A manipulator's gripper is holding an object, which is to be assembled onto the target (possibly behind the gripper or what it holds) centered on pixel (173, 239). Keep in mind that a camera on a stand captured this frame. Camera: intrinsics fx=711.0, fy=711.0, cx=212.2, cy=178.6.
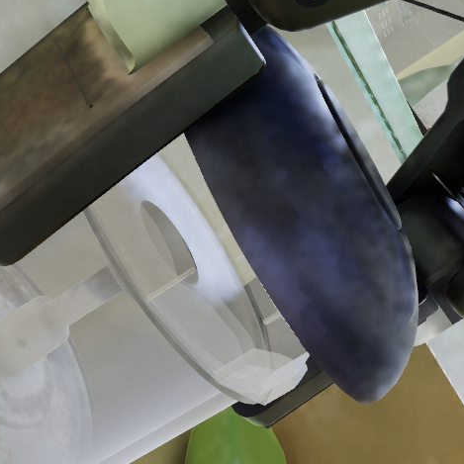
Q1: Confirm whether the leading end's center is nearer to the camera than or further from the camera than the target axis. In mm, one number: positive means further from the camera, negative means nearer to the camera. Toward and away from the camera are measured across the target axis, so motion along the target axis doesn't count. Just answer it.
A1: -1.9
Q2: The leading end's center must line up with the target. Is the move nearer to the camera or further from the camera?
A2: Further
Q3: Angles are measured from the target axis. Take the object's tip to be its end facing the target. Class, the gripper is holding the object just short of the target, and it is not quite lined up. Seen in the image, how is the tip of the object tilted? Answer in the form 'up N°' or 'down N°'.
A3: up 5°
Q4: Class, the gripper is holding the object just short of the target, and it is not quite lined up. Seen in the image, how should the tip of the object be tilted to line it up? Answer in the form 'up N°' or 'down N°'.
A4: down 5°
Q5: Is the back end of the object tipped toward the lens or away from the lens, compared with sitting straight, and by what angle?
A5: Toward the lens, 4°
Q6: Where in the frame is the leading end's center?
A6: [269, 200]
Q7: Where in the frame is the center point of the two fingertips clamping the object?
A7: [96, 322]
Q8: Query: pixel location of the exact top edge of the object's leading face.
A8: [171, 14]
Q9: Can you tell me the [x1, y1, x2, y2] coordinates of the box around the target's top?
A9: [55, 93, 270, 404]
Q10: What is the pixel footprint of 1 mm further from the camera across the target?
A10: 1.9
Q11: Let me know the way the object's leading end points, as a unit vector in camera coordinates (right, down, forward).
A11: [-0.85, 0.46, 0.25]
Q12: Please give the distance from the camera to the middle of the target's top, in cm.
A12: 10.5 cm
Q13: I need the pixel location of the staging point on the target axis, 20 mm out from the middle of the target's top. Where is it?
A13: [287, 164]
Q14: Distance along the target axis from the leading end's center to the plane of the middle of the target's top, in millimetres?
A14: 15.3 mm
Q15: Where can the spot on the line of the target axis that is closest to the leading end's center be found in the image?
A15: [260, 182]
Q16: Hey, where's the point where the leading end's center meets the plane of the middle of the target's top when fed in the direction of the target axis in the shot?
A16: [181, 258]
